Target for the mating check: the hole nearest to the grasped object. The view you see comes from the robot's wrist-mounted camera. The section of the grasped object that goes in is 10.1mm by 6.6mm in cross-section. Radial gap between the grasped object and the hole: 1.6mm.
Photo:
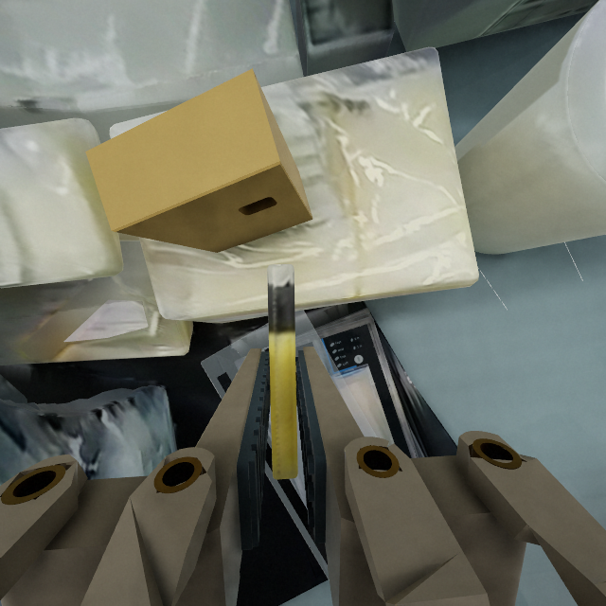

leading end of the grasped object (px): [280, 264]
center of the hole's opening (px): [258, 206]
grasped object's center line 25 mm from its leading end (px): [282, 330]
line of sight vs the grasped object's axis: 86 degrees
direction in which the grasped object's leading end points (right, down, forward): [-0.02, -1.00, -0.07]
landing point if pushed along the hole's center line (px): [263, 208]
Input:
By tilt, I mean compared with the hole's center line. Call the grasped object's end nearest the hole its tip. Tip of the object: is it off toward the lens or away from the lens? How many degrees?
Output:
Toward the lens, 3°
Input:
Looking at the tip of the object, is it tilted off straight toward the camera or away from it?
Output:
Toward
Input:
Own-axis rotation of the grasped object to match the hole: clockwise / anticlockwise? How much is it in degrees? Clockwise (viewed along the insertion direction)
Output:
anticlockwise, 14 degrees
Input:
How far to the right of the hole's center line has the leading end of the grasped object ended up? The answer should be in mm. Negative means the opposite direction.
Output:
+1.7
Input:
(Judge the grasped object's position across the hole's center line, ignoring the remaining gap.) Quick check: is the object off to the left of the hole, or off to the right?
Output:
It's off to the right.
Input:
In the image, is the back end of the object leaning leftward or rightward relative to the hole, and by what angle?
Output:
Leftward, 16°
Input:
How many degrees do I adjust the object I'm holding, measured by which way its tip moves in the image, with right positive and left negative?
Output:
-16°
